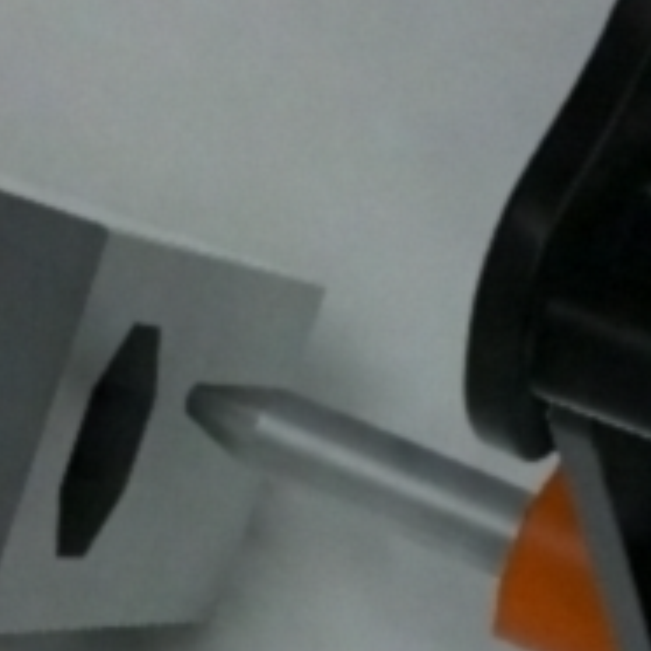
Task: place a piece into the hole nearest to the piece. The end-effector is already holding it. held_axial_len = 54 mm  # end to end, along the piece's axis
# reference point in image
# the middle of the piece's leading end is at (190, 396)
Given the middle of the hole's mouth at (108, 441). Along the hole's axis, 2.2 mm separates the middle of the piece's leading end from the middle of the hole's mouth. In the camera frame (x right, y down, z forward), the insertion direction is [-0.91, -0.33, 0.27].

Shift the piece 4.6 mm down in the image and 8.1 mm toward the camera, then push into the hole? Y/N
No. Tilt the piece's back end 4° up in the image and 4° away from the camera, pivoting on its leading end. Then make that move, and guide it straight in.
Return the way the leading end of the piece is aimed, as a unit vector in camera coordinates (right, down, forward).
[-0.86, -0.39, 0.32]
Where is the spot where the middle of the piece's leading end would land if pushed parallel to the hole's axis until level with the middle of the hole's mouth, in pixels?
(160, 386)
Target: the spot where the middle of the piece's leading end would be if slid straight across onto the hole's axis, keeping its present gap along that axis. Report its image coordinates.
(139, 452)
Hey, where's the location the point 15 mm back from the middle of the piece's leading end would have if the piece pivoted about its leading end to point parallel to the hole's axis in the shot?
(395, 468)
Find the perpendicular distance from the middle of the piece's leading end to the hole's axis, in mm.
9.3
